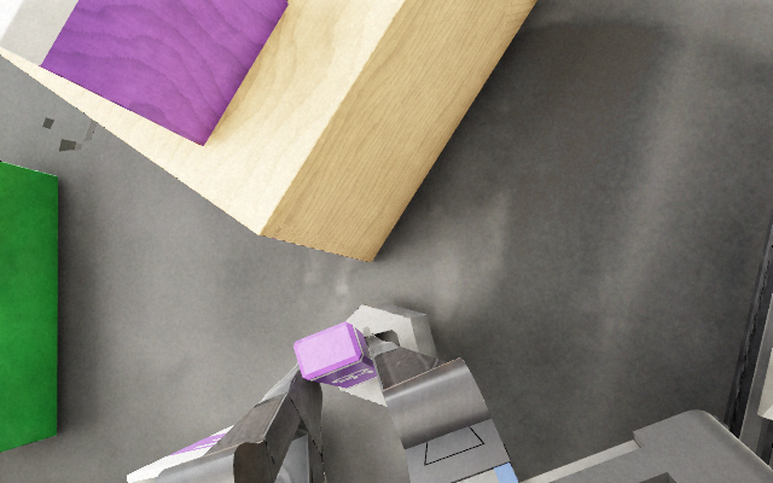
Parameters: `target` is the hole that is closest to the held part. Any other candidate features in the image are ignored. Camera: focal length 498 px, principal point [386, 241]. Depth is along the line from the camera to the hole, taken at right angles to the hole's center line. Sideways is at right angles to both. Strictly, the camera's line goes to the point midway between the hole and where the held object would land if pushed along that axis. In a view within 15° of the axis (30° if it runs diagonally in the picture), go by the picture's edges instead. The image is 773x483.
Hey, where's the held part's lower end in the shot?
[363, 367]
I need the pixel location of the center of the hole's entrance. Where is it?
[374, 354]
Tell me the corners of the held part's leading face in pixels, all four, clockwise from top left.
[337, 361], [379, 344], [389, 373], [346, 390]
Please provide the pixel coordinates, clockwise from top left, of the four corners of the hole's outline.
[344, 341], [395, 328], [405, 368], [353, 380]
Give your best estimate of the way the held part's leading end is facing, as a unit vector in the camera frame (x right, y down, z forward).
[0.14, 0.32, 0.94]
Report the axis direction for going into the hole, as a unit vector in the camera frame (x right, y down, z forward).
[0.23, 0.11, 0.97]
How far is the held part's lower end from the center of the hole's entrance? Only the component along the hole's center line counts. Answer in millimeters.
4.6 mm
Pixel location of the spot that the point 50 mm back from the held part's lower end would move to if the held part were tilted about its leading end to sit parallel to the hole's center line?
[321, 387]
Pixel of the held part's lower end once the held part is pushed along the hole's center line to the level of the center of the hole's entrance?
[365, 365]
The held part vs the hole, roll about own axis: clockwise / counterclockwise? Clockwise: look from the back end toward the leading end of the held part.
Counterclockwise
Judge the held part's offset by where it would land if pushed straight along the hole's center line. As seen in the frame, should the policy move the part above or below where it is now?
Above
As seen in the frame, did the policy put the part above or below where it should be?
Below
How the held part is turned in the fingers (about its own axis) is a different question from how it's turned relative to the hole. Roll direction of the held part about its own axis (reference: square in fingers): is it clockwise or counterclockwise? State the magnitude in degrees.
Counterclockwise, 1°
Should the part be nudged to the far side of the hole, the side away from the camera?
No
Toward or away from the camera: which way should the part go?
Toward the camera
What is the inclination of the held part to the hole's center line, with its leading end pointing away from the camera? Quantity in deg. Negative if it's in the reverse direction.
10
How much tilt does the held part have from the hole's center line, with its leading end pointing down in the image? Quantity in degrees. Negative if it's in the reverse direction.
9
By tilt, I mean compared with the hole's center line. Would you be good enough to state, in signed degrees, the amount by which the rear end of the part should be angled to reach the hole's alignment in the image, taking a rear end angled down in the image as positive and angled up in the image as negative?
+9°
